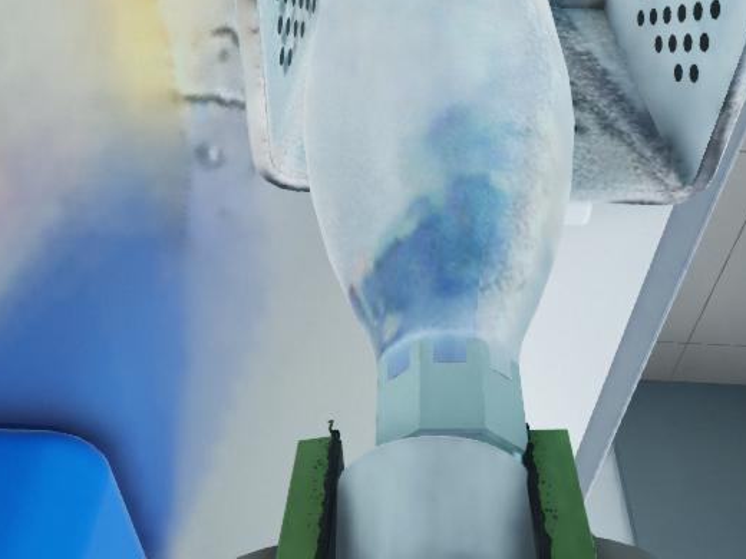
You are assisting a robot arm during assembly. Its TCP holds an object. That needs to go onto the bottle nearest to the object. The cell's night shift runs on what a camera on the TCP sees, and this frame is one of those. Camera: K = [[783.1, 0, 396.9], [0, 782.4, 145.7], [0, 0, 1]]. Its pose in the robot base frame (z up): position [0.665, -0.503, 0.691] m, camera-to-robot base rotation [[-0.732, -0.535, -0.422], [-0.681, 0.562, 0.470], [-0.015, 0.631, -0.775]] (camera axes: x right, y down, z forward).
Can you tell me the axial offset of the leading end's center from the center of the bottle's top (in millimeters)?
2.7

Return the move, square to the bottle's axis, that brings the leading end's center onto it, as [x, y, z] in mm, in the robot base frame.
[-2.3, -2.2, 0.0]

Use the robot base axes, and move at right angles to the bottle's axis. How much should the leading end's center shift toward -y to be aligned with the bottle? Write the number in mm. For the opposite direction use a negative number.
+2.2

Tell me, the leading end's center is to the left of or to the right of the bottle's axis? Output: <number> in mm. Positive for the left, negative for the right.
+3.2

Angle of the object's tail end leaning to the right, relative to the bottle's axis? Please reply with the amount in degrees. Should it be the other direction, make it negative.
0

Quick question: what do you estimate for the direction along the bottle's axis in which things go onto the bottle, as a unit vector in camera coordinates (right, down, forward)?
[0.01, -0.63, 0.78]

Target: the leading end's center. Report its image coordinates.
(434, 484)

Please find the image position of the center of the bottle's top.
(451, 469)

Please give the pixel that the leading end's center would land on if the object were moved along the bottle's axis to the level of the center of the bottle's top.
(434, 469)

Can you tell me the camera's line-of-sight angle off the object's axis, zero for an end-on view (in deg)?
63

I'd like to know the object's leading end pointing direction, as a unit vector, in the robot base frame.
[0.01, 0.00, -1.00]

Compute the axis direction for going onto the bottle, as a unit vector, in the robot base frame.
[0.00, 0.00, -1.00]

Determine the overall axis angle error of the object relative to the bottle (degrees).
1
